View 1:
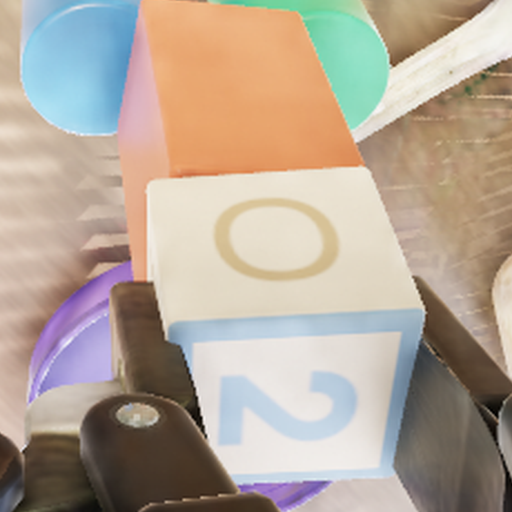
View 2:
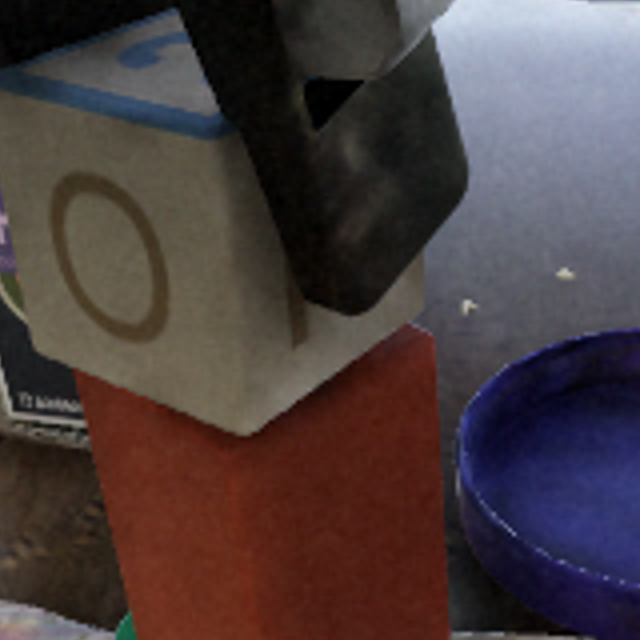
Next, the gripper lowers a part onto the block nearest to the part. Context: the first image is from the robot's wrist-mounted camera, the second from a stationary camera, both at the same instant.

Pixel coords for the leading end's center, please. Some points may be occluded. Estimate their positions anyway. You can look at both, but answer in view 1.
(251, 254)
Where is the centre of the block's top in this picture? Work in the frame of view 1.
(252, 259)
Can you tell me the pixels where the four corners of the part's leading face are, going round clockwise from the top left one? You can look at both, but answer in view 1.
(145, 176), (369, 161), (348, 325), (147, 336)
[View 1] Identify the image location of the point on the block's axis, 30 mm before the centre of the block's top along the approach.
(287, 398)
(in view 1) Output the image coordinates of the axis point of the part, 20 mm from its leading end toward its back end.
(275, 349)
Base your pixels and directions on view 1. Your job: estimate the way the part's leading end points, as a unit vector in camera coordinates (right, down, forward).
[0.02, -0.62, 0.78]
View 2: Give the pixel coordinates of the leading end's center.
(233, 333)
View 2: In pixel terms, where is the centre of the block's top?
(249, 338)
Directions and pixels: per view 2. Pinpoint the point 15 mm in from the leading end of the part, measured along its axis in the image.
(218, 204)
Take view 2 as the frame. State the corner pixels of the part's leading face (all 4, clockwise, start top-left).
(29, 355), (223, 248), (430, 311), (245, 445)
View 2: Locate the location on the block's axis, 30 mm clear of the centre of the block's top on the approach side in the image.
(212, 79)
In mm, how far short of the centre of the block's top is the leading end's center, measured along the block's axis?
2.4 mm
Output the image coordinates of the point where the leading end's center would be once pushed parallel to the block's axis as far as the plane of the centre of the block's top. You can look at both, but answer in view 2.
(236, 352)
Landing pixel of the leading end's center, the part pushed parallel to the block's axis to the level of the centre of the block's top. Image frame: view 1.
(249, 244)
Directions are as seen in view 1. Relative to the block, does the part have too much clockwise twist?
No.
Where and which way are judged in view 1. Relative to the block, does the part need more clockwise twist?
Yes.
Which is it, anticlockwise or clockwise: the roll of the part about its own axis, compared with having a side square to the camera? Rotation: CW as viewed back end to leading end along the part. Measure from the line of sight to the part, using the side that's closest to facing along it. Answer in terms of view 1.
Clockwise
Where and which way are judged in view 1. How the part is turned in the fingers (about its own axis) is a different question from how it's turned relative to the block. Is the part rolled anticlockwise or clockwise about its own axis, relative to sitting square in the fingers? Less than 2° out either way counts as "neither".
Anticlockwise
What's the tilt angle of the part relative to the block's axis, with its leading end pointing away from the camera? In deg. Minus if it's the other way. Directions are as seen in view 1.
-3
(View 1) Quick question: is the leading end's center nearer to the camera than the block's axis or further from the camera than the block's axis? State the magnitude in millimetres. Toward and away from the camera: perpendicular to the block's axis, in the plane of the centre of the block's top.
2.9 mm nearer
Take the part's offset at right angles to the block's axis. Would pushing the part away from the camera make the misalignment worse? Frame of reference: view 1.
No
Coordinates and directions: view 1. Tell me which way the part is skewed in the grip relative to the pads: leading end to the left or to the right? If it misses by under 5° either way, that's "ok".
ok
